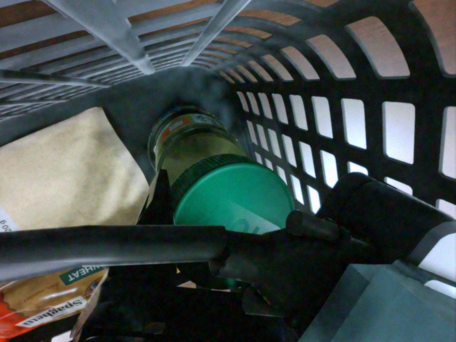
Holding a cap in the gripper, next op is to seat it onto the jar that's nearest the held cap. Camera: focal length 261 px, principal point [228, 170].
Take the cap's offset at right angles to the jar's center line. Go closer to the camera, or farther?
Closer.

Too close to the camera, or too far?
Too far.

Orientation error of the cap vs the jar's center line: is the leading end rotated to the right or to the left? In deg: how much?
9.1° left

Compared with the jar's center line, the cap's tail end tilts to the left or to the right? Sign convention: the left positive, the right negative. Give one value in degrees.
-9.1

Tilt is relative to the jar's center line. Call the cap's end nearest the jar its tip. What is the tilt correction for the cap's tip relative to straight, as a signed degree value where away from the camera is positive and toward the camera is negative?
-5.9°

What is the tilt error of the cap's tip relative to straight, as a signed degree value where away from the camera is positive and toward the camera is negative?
+5.9°
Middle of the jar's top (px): [207, 179]
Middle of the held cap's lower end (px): [224, 214]
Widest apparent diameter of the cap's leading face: 124 px
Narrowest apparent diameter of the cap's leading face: 108 px
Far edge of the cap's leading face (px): [244, 260]
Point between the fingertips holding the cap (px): [213, 196]
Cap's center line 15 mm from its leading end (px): [234, 225]
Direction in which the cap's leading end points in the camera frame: [-0.35, -0.21, 0.91]
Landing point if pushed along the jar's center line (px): [211, 184]
